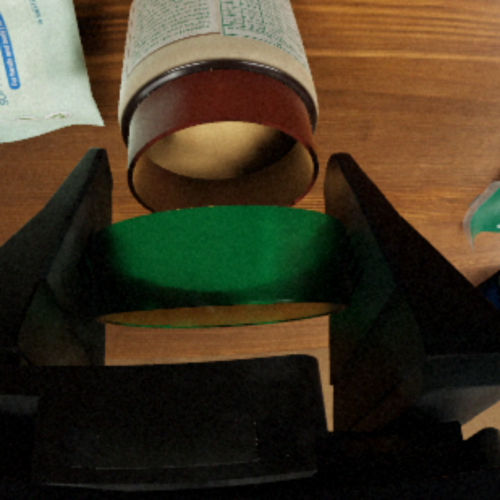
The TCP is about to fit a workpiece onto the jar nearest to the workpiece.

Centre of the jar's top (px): (223, 181)
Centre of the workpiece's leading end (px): (219, 242)
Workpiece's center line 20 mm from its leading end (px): (222, 317)
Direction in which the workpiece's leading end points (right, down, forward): [-0.03, -0.93, 0.38]
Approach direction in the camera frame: [-0.03, -0.81, 0.58]
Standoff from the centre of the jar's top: 25.3 mm
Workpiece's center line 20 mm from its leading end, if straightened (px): (223, 313)
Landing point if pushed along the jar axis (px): (214, 165)
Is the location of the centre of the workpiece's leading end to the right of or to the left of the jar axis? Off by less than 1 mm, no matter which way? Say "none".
Left
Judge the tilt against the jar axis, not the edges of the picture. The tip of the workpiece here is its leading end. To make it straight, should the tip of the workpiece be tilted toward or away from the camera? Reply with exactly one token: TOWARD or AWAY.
AWAY
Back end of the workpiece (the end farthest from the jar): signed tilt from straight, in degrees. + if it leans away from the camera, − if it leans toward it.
14°
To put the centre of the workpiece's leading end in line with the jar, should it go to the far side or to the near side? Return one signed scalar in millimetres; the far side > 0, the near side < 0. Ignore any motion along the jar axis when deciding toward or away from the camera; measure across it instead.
+8.6
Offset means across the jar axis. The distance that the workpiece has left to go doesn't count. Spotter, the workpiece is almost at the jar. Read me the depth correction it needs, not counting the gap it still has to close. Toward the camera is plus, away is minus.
-8.6 mm
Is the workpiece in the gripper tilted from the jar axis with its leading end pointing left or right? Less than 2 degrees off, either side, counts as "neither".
neither
